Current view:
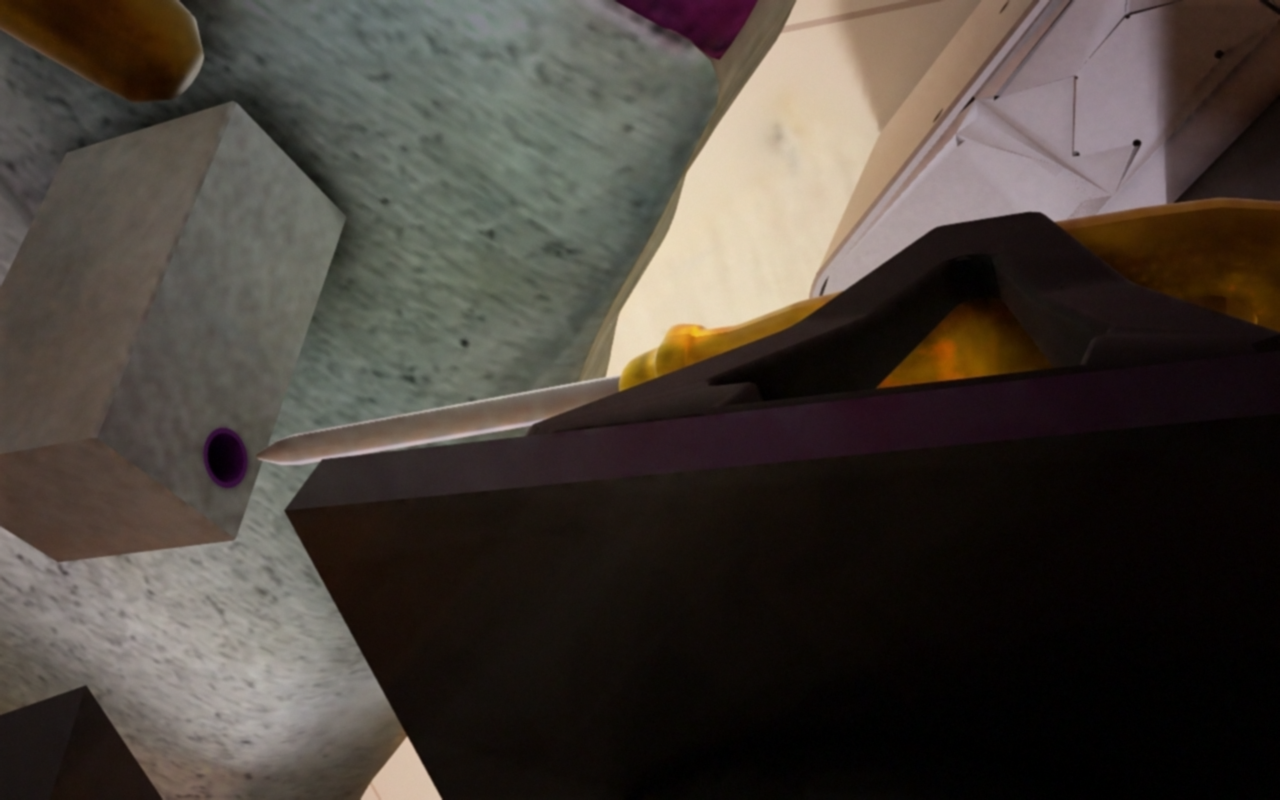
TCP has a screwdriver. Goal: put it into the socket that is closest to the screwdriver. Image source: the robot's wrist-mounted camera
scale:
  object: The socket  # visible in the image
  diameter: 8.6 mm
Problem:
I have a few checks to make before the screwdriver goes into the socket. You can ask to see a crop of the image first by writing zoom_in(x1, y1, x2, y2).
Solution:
zoom_in(120, 370, 450, 700)
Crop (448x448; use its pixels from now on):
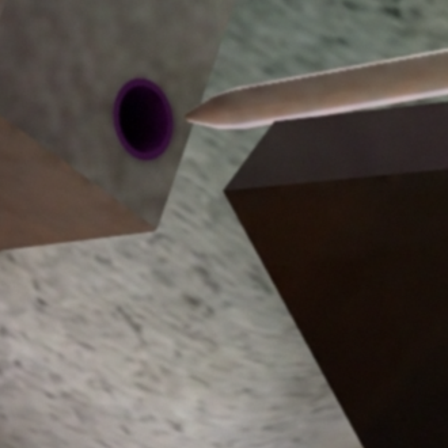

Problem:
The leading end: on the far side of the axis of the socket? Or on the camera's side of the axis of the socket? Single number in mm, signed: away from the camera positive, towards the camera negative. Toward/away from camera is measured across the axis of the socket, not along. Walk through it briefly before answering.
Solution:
Leading end at (187, 117), socket at (143, 119)
Gap along the axis ≈ 11.9 mm
Pushed straight in, it lands at (116, 128)
Its miss has a component of 28.6 px towards the camera
Scale that way ≈ 5.75 px/mm
Offset = 28.6 / 5.75 = 5.0 mm
So: -5.0

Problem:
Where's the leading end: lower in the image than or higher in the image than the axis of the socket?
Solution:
Lower

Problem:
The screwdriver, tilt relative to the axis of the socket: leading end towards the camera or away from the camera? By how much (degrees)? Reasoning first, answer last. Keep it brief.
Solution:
Leading end at (187, 117)
30 mm back along its center line: (386, 83)
If it were straight, that would be at (383, 86)
The difference has a component of 3.4 px away from the camera
At about 5.3 px/mm, that's 3.4 / 5.3 = 0.6 mm
Its tail end leans asin(0.6 / 30) = 1° that way, so its leading end points towards the camera
So: 1° towards

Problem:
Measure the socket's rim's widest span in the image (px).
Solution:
68

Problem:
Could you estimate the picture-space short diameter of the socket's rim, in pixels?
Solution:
48

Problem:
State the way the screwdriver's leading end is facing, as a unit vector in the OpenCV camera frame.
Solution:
[-0.88, 0.15, 0.45]

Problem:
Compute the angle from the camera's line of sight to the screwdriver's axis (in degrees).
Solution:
49
